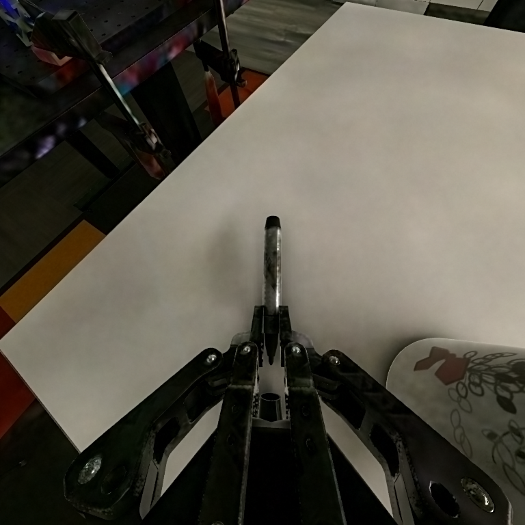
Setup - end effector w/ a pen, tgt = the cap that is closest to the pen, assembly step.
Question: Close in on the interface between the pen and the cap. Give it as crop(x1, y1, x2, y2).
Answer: crop(240, 320, 340, 420)
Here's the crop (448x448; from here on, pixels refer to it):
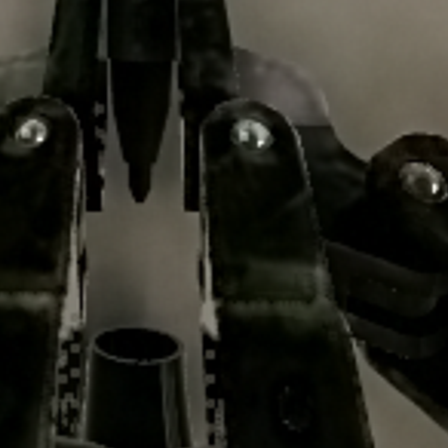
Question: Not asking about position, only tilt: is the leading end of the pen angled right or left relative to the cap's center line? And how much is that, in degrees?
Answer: 0 degrees
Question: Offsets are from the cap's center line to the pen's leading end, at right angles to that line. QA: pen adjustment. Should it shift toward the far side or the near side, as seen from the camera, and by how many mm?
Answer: Far side, 4.5 mm
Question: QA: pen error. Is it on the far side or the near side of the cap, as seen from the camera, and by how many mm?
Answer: Near side, 4.5 mm
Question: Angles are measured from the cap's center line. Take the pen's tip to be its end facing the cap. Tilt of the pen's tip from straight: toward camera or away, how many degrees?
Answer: Away, 8°
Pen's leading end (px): (139, 203)
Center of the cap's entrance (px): (136, 343)
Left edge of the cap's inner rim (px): (95, 341)
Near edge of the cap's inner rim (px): (136, 360)
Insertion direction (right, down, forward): [-0.04, 0.94, -0.34]
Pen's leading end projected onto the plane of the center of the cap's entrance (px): (136, 354)
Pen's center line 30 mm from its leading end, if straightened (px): (143, 15)
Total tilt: 8 degrees
